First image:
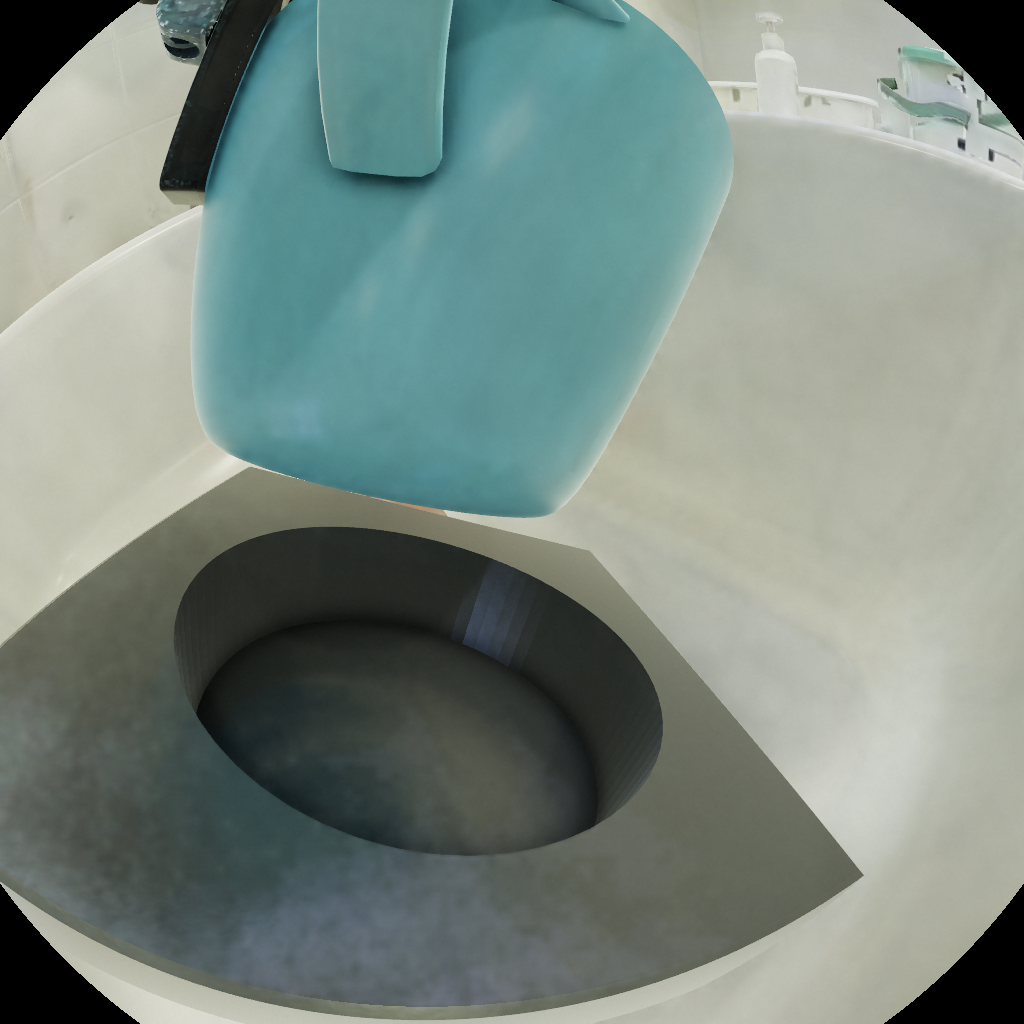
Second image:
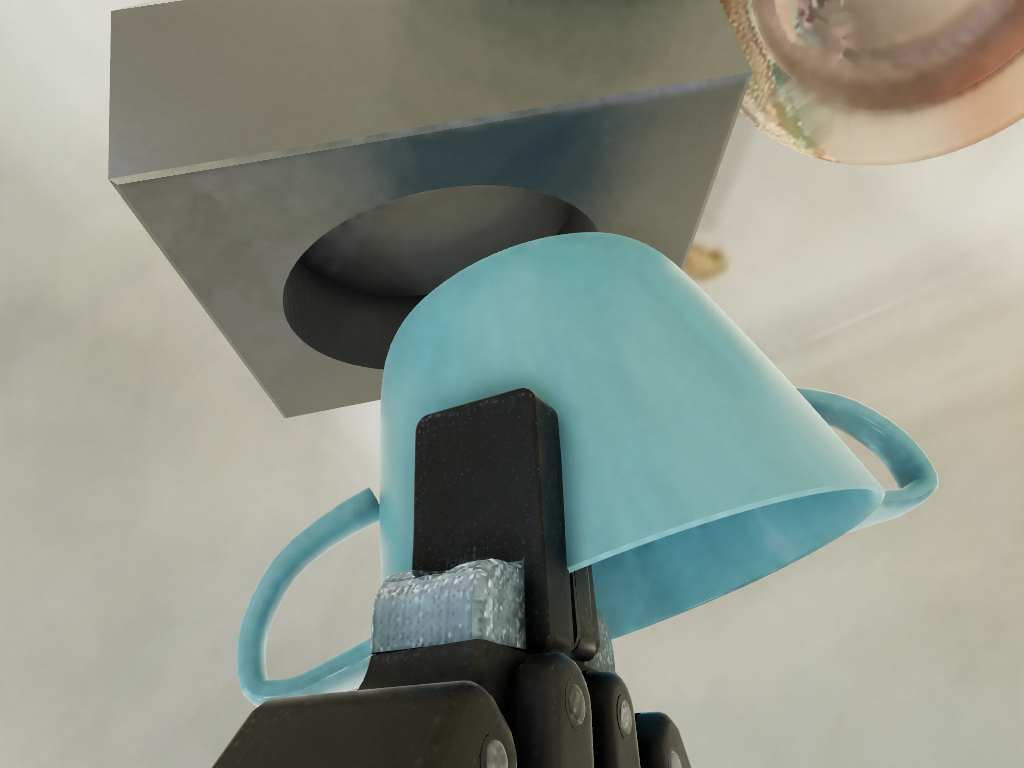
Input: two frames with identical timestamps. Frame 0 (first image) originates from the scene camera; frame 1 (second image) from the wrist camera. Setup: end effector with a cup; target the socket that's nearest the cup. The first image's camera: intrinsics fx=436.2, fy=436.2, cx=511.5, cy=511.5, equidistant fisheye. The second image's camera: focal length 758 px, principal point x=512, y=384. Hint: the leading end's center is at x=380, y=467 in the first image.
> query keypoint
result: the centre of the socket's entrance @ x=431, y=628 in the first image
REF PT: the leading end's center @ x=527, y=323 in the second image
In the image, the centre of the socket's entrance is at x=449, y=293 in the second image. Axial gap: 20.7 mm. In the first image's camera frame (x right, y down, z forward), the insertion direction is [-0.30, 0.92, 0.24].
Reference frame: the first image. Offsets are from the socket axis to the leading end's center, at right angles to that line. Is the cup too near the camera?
No
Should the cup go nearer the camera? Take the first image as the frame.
Yes
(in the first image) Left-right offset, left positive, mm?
15 mm
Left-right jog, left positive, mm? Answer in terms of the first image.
-15 mm
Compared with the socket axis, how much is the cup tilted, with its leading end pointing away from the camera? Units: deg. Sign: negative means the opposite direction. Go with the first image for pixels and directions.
-6
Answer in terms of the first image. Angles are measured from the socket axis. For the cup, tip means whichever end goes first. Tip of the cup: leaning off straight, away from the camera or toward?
Toward
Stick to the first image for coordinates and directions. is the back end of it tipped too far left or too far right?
left
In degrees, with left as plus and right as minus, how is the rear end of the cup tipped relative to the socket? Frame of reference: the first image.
+2°
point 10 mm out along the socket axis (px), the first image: x=445, y=576
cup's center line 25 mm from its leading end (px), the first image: x=415, y=332
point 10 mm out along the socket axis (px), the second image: x=456, y=327
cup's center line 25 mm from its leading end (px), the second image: x=564, y=418
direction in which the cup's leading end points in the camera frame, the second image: [-0.32, -0.85, 0.43]
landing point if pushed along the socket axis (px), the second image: x=508, y=250
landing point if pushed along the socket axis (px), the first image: x=358, y=568
